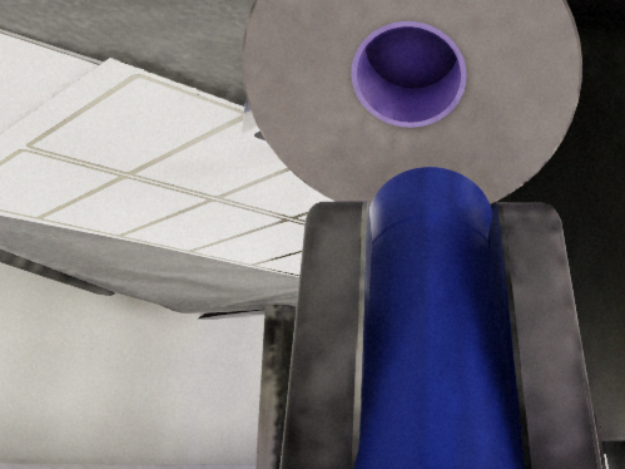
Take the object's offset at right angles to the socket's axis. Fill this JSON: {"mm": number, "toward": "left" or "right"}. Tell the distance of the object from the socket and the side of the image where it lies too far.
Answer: {"mm": 5, "toward": "right"}

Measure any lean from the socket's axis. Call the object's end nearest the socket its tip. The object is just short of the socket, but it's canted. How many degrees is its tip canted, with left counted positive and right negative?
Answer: +2°

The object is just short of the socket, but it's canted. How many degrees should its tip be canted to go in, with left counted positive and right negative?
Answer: -2°

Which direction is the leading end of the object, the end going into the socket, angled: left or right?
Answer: left

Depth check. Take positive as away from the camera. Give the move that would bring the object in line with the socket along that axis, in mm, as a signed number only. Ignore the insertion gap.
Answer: -3

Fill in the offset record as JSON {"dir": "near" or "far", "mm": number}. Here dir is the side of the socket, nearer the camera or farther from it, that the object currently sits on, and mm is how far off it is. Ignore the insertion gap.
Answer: {"dir": "far", "mm": 3}
